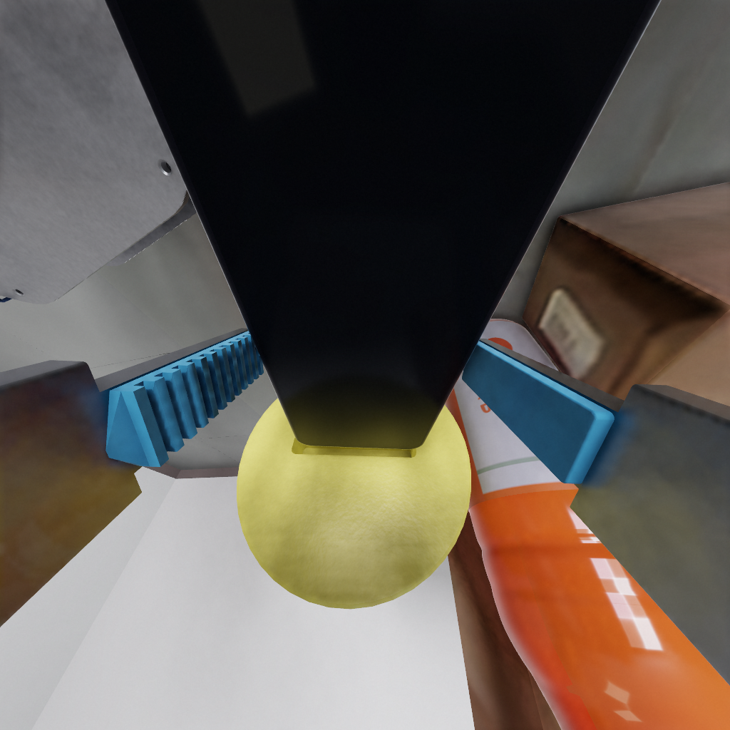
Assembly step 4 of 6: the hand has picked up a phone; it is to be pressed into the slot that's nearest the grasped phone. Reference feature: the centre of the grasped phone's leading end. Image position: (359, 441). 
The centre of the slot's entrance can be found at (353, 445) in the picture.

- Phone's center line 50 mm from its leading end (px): (361, 395)
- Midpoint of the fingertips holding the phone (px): (363, 356)
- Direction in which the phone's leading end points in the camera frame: [-0.03, 0.68, 0.73]
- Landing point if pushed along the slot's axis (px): (360, 444)
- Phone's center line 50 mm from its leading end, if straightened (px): (353, 395)

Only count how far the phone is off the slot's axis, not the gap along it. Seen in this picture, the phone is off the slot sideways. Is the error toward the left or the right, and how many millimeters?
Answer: Toward the right, 4.5 mm

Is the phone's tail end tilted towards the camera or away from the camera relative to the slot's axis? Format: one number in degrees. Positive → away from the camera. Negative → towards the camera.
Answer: -1.0

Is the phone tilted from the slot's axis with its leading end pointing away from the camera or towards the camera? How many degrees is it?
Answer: Away, 1.0 degrees
